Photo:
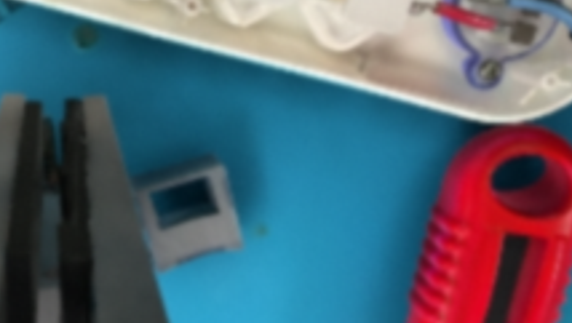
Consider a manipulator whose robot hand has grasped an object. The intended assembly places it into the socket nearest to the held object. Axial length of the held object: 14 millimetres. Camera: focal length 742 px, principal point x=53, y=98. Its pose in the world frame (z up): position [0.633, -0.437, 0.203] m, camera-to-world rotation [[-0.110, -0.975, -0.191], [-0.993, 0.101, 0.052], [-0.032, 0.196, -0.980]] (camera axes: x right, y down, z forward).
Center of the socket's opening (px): x=61, y=272
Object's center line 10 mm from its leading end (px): x=48, y=139
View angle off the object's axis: 71.8 degrees
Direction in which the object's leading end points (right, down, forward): [0.11, 0.98, 0.19]
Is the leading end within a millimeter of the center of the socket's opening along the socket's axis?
No
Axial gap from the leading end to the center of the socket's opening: 16 mm
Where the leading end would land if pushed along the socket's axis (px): x=63, y=276
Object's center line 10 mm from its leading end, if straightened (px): x=48, y=139
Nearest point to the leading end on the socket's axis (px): x=51, y=190
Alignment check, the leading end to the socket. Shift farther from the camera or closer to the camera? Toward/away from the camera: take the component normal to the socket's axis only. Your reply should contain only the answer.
Farther
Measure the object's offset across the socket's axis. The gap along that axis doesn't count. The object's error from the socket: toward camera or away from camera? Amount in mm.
Toward camera, 2 mm.
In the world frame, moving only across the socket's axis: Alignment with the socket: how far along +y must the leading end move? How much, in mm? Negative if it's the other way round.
+1
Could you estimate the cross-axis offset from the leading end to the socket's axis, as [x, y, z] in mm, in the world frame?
[0.0, 0.6, -1.9]
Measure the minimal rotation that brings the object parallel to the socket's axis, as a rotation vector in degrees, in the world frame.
[0, 0, 0]
